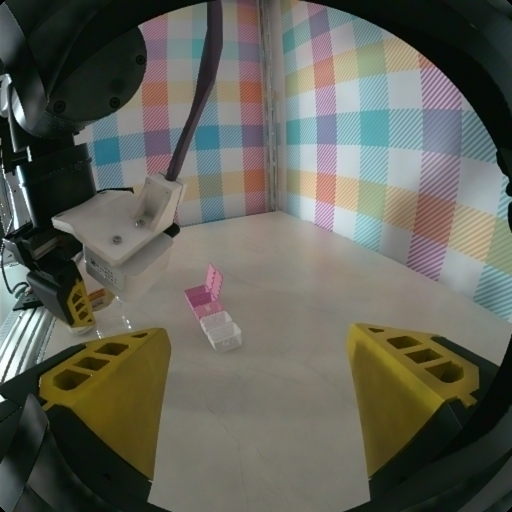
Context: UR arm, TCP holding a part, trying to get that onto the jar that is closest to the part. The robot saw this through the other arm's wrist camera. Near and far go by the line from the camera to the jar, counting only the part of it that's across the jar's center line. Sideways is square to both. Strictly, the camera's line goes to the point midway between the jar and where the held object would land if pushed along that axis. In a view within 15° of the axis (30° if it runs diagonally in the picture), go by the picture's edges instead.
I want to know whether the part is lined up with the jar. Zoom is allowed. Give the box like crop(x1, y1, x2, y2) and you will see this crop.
crop(60, 280, 160, 380)
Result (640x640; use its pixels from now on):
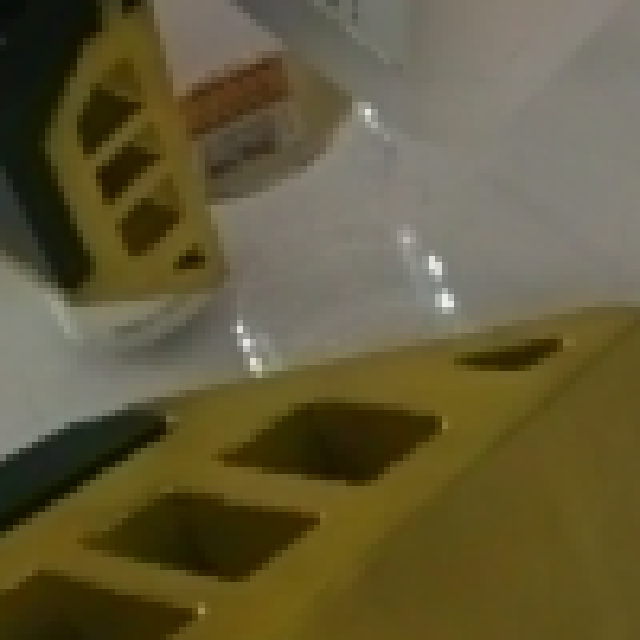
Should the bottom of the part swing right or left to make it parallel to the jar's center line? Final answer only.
Left
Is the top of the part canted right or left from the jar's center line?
Left
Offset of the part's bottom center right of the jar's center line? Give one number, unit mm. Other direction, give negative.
-1.4
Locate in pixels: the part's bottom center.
(284, 196)
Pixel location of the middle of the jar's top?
(328, 278)
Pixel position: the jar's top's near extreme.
(353, 335)
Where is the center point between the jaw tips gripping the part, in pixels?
(293, 186)
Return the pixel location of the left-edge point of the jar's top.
(235, 318)
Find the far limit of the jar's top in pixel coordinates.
(306, 227)
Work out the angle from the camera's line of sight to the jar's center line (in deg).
57 degrees
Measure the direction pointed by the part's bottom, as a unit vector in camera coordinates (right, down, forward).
[0.03, 0.86, 0.51]
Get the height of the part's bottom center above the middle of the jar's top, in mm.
15.8 mm
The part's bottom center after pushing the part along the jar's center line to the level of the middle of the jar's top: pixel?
(319, 279)
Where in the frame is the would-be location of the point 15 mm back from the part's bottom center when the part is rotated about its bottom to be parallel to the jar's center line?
(251, 112)
